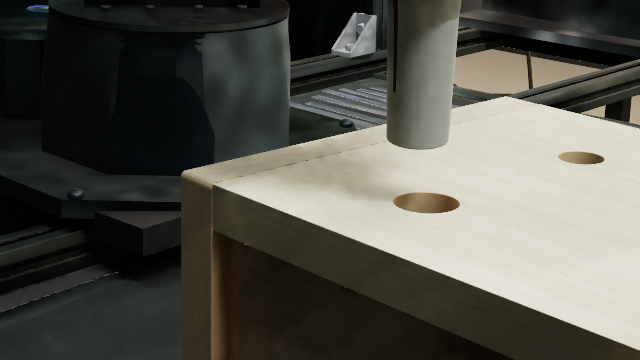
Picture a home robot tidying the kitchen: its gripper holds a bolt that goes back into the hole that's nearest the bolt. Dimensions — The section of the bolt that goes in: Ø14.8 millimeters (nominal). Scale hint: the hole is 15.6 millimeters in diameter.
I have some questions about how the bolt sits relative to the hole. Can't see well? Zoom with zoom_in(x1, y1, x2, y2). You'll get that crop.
zoom_in(270, 0, 560, 290)
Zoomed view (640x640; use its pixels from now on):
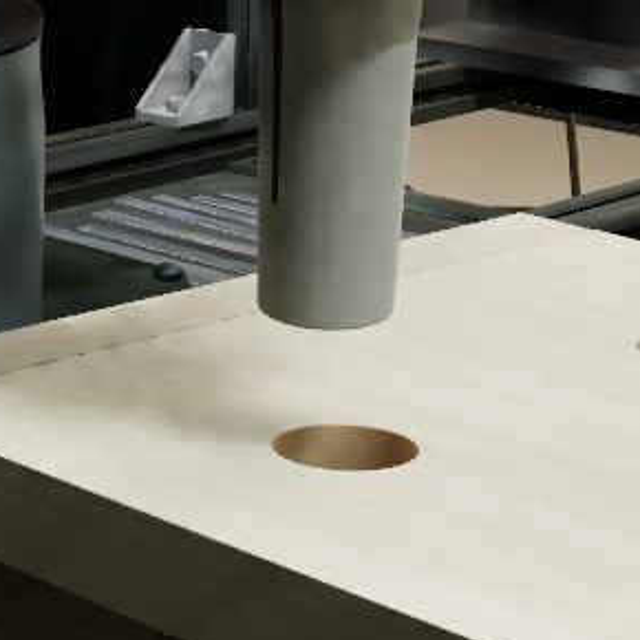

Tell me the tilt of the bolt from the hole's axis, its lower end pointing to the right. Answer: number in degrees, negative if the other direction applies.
0

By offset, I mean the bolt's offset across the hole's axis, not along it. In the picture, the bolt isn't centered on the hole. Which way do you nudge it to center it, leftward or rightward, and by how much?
Rightward, 2.7 mm

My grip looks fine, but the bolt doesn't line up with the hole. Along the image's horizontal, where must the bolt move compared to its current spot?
To the right of it.

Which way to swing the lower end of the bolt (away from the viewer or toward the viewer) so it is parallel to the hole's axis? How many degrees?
Toward, 5 deg

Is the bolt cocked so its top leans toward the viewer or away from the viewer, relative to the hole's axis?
Toward
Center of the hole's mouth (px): (345, 447)
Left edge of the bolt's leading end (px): (256, 304)
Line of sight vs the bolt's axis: 70 deg
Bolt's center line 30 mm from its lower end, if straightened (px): (337, 23)
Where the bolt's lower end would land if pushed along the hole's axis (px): (319, 446)
